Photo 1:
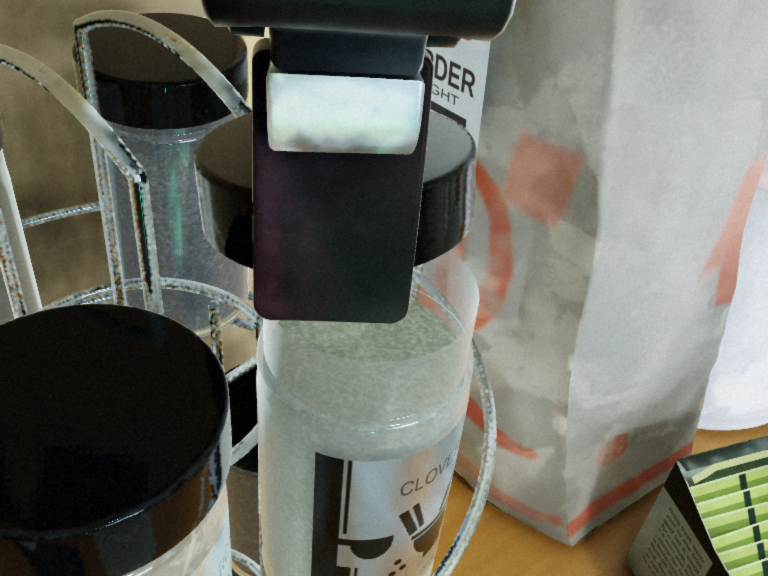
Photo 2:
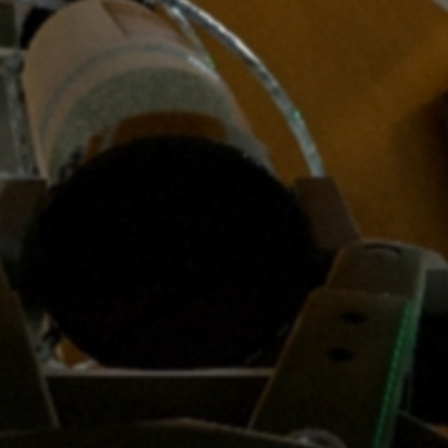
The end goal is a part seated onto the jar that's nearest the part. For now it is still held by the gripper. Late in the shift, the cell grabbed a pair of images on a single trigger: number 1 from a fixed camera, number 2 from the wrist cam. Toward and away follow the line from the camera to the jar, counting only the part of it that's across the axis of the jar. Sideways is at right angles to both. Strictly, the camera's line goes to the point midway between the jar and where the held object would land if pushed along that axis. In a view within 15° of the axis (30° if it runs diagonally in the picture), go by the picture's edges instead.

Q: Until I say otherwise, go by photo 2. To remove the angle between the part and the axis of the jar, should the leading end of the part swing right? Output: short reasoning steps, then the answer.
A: Leading end at x=171, y=233
10 mm back along its center line: x=172, y=259
If it were straight, that would be at x=181, y=253
The difference has a component of 11.0 px left
At about 6.07 px/mm, that's 11.0 / 6.07 = 1.8 mm
Its back end leans asin(1.8 / 10) = 10° that way, so its leading end points right
So: No
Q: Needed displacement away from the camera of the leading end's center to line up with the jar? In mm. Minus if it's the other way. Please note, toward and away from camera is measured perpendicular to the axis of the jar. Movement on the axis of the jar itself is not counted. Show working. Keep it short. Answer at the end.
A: Photo 2: leading end at x=171, y=233, jar at x=143, y=148
Photo 1: leading end at x=339, y=213, jar at x=366, y=343
Let g be the gap along the axis, d the offset away from photo 2's camera, and s the offset to the right in photo 2
s ≈ -2.8 mm
In photo 2 it looks 15.1 mm out along the axis: 0.3 g + 0.95 d + 0.02 s = 15.1
In photo 1 it looks 21.2 mm out along the axis: 0.72 g - 0.36 d - 0.59 s = 21.2
Solving: g = 30.3 mm, d = 6.4 mm
So: -6.4
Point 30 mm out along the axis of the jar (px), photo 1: x=379, y=215
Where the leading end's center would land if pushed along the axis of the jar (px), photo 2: x=145, y=181
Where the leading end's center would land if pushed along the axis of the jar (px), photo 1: x=331, y=342
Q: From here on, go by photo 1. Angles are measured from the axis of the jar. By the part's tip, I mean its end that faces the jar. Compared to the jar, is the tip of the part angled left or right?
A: Right.
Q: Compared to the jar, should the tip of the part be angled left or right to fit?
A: Left.
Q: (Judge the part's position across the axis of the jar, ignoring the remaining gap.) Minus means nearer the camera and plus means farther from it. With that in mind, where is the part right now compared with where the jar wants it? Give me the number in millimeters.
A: -0.7 mm
